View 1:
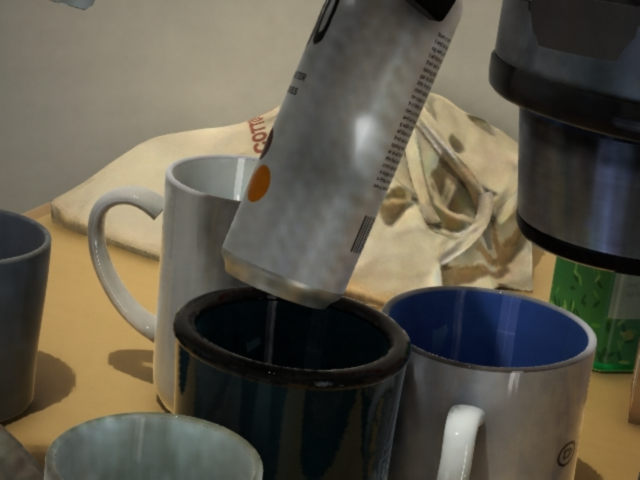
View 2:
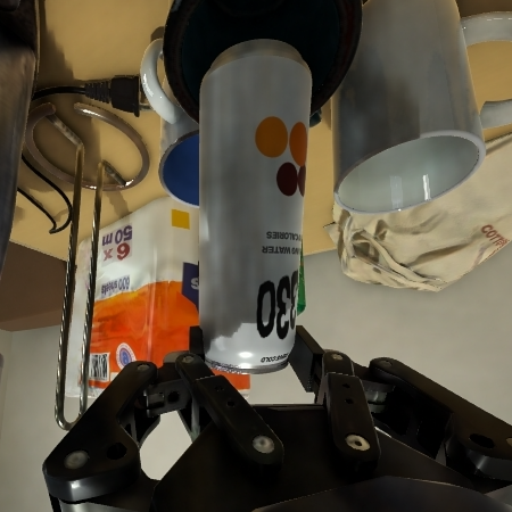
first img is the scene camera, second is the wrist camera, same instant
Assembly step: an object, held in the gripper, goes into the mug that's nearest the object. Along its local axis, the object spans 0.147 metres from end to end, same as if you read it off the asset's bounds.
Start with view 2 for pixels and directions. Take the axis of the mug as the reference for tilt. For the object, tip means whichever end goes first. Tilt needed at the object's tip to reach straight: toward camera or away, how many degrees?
Away, 19°

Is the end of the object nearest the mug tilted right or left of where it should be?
right

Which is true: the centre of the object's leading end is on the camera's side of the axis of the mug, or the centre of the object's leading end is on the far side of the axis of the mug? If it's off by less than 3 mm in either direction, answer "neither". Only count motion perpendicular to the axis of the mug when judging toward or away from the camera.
camera's side

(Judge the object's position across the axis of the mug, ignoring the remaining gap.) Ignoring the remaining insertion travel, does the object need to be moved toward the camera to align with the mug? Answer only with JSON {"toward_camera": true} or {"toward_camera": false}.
{"toward_camera": false}
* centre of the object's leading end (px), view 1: (275, 288)
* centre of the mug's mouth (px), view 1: (292, 328)
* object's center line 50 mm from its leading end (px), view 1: (318, 178)
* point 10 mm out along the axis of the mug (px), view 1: (295, 306)
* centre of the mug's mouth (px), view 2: (256, 67)
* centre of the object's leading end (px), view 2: (254, 73)
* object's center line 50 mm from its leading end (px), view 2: (252, 182)
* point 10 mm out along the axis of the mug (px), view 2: (257, 82)
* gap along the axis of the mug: 21 mm
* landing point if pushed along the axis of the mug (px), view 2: (254, 37)
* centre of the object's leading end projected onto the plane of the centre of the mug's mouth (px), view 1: (269, 336)
